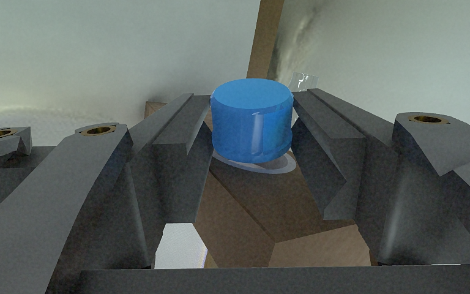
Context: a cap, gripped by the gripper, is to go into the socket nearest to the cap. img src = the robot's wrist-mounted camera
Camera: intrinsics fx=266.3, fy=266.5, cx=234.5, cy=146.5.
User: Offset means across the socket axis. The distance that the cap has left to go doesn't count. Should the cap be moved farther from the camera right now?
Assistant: Yes

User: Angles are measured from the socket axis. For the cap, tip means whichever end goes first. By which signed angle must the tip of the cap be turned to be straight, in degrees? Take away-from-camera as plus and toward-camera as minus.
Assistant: -17.7°

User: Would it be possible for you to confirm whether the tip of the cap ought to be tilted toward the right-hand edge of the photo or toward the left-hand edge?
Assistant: It ought to be tilted toward the left-hand edge.

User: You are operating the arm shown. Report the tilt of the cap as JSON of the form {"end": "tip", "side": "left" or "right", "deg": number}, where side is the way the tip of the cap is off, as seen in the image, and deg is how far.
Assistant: {"end": "tip", "side": "right", "deg": 11.3}
